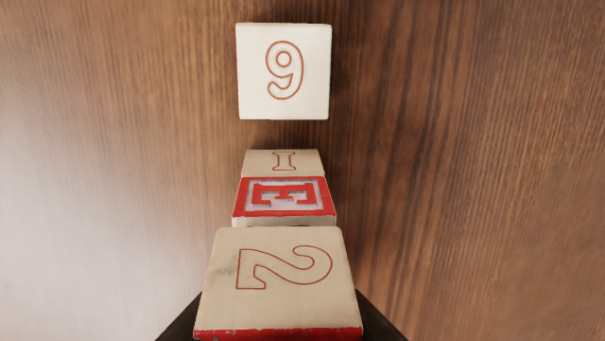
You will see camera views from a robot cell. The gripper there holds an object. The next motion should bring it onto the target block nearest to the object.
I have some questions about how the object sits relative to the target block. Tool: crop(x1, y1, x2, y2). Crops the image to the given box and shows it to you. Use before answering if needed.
crop(160, 111, 390, 341)
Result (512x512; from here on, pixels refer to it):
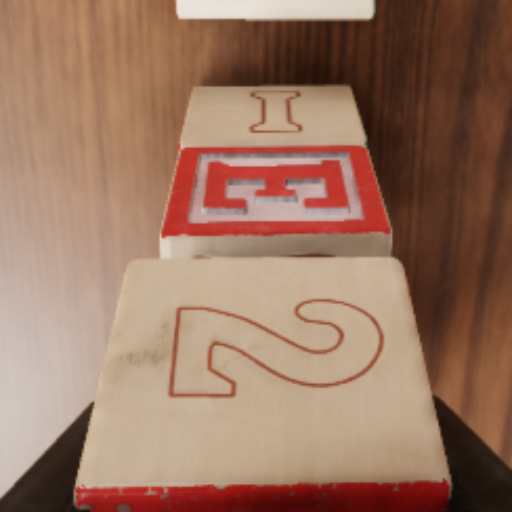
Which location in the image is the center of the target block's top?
[277, 336]
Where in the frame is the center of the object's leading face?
[265, 359]
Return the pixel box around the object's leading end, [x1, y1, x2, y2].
[125, 253, 403, 452]
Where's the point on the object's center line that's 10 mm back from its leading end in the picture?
[265, 425]
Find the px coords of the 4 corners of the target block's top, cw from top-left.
[157, 235], [393, 230], [384, 426], [169, 433]
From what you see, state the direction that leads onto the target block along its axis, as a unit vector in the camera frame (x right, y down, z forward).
[-0.06, -0.36, 0.93]
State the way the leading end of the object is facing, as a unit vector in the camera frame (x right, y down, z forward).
[-0.05, -0.47, 0.88]
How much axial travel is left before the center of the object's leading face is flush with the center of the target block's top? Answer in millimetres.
11 mm
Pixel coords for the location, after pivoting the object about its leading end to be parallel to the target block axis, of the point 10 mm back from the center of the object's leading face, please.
[266, 416]
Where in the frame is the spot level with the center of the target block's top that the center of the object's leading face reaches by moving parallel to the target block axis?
[265, 306]
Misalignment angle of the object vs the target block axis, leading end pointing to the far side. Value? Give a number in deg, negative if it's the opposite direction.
-7
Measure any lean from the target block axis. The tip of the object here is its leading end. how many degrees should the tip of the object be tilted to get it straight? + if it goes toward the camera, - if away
-7°
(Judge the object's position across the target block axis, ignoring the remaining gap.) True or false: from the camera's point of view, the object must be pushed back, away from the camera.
True
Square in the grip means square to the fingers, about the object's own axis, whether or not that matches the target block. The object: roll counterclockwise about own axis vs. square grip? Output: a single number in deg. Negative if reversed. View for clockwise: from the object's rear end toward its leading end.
1
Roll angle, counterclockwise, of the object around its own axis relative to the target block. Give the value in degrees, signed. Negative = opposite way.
-1
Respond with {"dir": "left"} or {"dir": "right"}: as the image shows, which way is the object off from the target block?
{"dir": "left"}
